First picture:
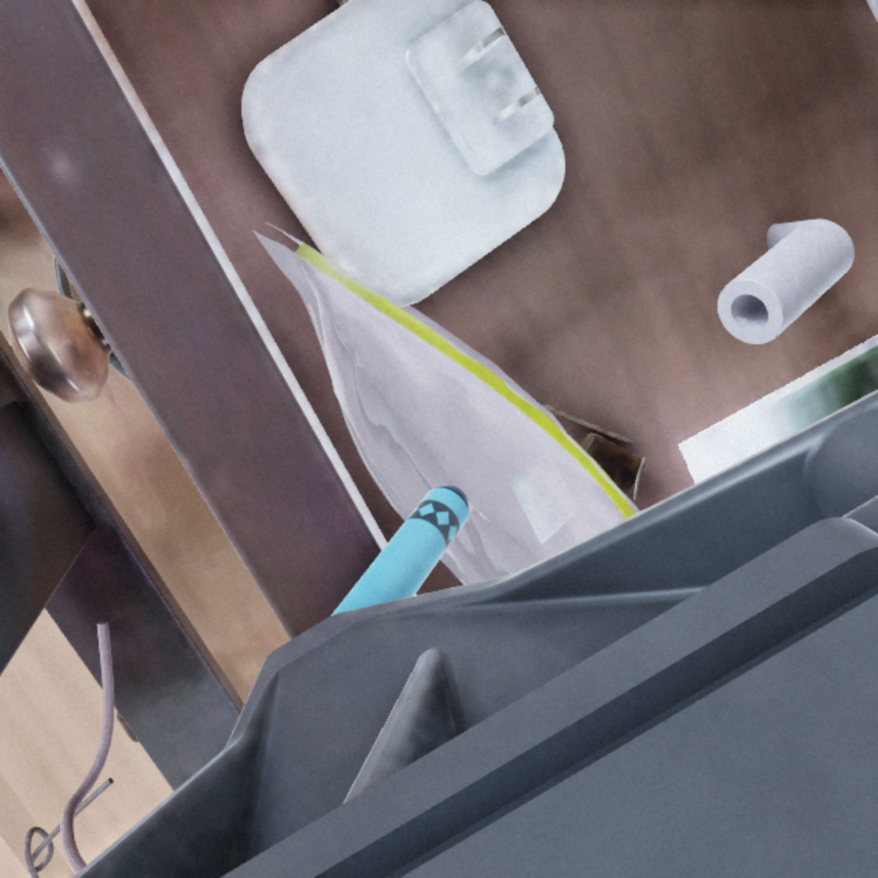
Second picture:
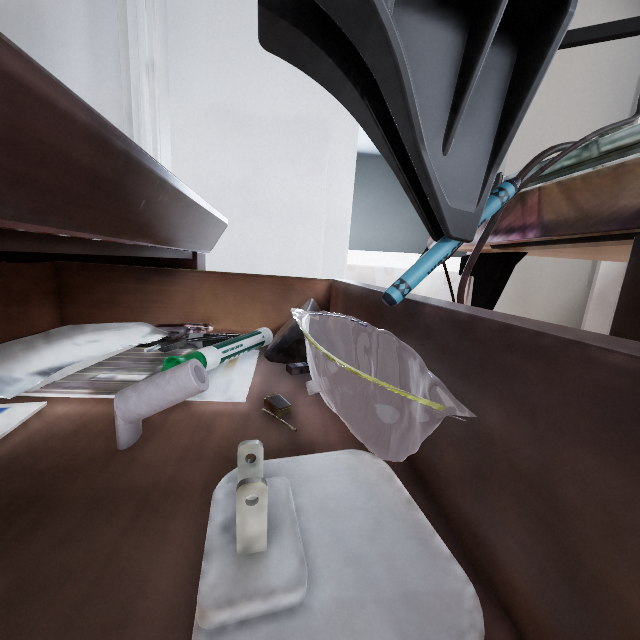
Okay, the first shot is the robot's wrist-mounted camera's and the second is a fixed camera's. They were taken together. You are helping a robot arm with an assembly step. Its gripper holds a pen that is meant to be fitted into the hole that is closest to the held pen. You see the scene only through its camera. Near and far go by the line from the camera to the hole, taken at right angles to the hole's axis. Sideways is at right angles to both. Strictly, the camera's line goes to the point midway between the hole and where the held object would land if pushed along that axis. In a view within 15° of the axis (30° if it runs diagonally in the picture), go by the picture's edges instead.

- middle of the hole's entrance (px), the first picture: (749, 312)
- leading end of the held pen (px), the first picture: (454, 496)
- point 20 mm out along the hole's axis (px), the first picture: (701, 354)
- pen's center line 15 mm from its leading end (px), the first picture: (413, 551)
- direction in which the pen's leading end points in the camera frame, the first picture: [0.44, -0.53, 0.73]
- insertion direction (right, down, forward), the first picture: [0.69, -0.51, 0.52]
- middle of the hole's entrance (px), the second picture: (200, 374)
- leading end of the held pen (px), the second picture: (385, 302)
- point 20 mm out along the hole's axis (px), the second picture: (240, 356)
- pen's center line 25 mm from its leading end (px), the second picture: (426, 264)
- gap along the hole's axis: 88.6 mm
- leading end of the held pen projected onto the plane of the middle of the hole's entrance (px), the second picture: (196, 387)
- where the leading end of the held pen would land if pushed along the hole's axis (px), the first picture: (724, 279)

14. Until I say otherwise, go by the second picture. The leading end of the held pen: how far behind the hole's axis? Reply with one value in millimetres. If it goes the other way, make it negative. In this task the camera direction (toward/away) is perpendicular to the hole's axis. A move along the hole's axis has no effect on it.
-8.0

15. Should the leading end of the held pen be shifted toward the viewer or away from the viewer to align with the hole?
away

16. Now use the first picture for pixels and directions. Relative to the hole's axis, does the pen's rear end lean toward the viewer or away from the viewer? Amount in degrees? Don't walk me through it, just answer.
15° toward

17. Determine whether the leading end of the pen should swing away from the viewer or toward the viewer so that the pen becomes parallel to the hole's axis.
toward
